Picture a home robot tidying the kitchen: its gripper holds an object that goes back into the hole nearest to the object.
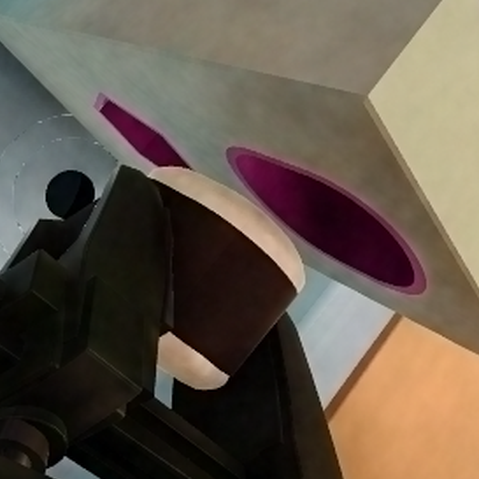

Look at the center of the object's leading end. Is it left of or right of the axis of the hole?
left
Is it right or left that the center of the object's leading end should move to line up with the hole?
right
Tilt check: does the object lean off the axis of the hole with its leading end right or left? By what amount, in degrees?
1° left
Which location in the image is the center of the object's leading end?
(240, 209)
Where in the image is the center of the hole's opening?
(323, 221)
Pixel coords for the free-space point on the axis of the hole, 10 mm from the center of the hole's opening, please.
(293, 260)
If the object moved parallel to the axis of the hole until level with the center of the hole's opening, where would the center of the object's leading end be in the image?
(265, 178)
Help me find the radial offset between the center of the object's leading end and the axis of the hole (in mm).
15
